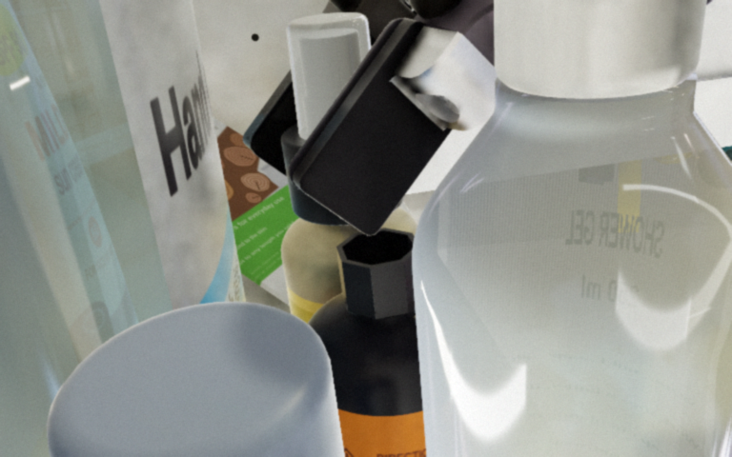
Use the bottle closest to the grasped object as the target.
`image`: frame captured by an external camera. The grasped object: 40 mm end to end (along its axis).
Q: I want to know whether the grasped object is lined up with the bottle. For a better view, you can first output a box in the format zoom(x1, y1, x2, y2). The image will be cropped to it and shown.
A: zoom(180, 0, 570, 390)
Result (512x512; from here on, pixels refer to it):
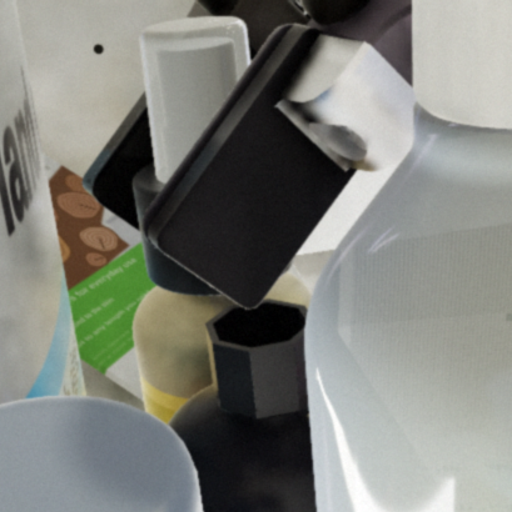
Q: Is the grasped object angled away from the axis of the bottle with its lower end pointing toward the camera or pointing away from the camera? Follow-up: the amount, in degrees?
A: Away, 1 deg
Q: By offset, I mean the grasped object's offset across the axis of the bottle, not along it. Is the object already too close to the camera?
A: Yes
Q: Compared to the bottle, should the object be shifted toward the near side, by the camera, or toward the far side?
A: Toward the far side, 4 mm.
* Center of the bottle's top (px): (259, 323)
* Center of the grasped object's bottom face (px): (221, 264)
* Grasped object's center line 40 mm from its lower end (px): (192, 25)
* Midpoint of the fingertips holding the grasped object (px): (158, 245)
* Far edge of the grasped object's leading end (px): (219, 236)
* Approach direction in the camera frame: [0.10, 0.90, 0.43]
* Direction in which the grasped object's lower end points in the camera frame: [0.10, 0.89, 0.44]
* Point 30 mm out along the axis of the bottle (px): (244, 166)
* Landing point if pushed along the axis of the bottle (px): (229, 336)
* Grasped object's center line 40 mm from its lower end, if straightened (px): (192, 24)
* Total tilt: 1 deg
